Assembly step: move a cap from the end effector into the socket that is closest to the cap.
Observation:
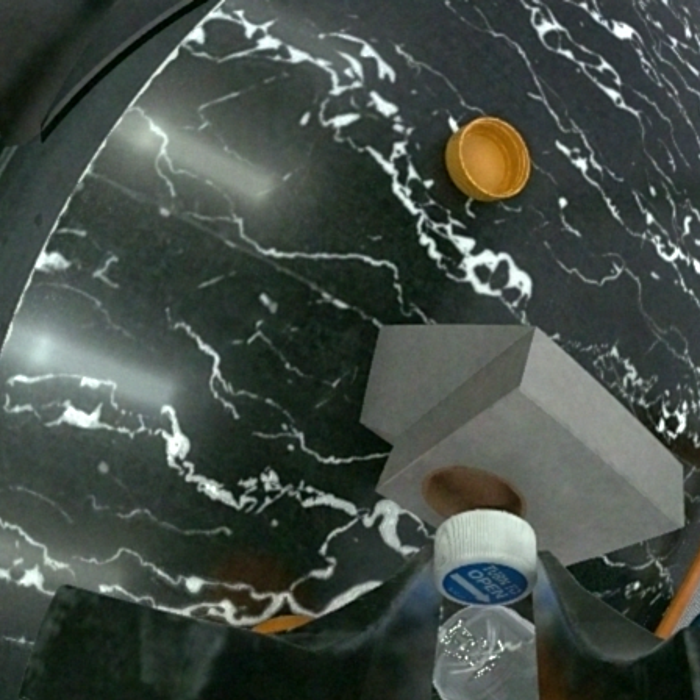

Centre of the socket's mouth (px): (473, 500)
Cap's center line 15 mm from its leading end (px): (485, 583)
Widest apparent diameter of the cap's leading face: 100 px
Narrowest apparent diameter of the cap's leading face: 57 px
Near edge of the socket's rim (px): (480, 472)
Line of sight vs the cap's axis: 55.3°
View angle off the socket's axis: 57.1°
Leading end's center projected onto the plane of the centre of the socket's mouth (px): (493, 508)
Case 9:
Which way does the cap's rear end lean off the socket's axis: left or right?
Right
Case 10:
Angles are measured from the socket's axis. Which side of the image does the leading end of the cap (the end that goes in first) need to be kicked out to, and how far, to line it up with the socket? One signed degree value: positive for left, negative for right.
-11.1°
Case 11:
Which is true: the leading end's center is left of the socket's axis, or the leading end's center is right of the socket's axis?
Right
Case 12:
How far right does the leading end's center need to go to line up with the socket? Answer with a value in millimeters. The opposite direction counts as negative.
-6.6
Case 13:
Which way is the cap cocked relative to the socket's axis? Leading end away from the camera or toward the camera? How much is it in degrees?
Away, 7.0°
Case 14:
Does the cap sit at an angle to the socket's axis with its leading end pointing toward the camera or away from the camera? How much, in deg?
Away, 7.0°
